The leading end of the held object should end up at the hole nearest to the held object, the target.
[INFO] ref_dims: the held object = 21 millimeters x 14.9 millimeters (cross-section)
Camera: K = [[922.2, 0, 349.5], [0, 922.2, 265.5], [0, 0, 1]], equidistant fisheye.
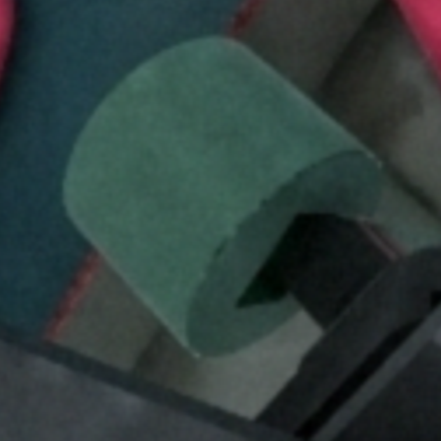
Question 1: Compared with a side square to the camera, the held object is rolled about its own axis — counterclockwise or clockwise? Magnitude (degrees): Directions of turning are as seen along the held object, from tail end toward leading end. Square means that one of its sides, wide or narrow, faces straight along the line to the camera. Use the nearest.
19 deg counterclockwise

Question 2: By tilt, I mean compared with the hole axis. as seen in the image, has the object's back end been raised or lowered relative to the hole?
it's been lowered.
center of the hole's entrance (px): (289, 259)
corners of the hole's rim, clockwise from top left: (297, 213), (343, 213), (282, 300), (232, 308)
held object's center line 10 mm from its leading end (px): (346, 269)
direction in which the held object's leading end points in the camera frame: [-0.64, -0.70, 0.31]
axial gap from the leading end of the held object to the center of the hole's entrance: 1.0 mm
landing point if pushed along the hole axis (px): (313, 233)
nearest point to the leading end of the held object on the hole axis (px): (292, 263)
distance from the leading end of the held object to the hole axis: 7.7 mm
